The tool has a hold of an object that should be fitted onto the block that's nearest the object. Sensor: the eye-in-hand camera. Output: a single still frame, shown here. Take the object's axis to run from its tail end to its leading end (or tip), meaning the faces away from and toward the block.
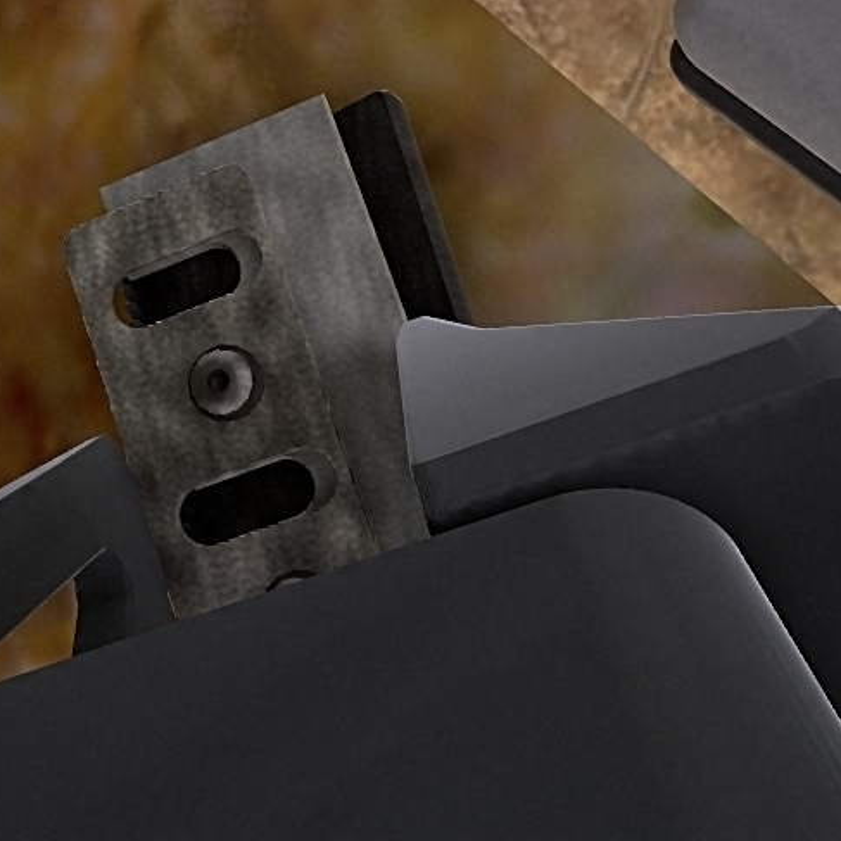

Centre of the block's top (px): [332, 485]
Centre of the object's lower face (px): [301, 483]
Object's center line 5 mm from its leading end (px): [291, 484]
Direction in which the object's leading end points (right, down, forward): [0.25, 0.12, 0.96]
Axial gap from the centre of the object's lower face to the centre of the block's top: 0.008 m
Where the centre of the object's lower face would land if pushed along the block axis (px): [336, 483]
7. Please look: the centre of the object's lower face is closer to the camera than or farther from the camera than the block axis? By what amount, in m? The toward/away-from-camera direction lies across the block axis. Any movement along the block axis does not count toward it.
0.000 m
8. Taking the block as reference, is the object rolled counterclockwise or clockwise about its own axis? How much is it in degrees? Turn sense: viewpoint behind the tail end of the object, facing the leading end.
1 degree counterclockwise
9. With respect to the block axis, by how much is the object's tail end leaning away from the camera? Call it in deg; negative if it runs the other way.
-17
